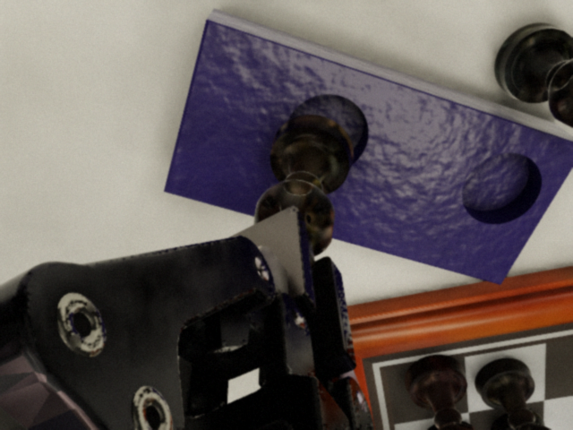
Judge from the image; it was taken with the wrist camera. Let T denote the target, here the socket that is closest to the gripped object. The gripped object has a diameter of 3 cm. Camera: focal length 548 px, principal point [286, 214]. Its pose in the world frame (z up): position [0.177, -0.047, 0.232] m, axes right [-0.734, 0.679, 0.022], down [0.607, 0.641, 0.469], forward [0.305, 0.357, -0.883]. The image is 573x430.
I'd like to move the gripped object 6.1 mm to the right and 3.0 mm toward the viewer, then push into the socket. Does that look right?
No. Swing the gripped object's rear end 13.2° to the right and 4.4° toward the viewer, pivoting on its leading end. Then make that move, and guide it straight in.
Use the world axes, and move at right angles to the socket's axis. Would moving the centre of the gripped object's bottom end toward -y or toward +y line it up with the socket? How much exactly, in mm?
+y, 0.4 mm
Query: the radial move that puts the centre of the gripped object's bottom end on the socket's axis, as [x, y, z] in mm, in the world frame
[-6.8, 0.4, 0.0]
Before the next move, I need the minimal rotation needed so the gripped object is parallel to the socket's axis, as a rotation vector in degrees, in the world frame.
[-3, -14, 0]
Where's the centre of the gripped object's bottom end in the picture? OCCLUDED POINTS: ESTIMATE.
[313, 150]
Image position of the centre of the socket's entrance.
[326, 135]
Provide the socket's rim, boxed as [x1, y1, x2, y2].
[285, 94, 368, 173]
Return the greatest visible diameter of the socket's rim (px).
84 px
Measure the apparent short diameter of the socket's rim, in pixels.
79 px
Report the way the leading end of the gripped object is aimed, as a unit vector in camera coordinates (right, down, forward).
[0.18, -0.57, 0.80]
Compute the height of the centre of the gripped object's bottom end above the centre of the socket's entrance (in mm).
4.4 mm
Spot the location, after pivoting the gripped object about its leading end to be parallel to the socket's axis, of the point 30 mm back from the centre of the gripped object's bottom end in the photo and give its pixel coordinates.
[319, 185]
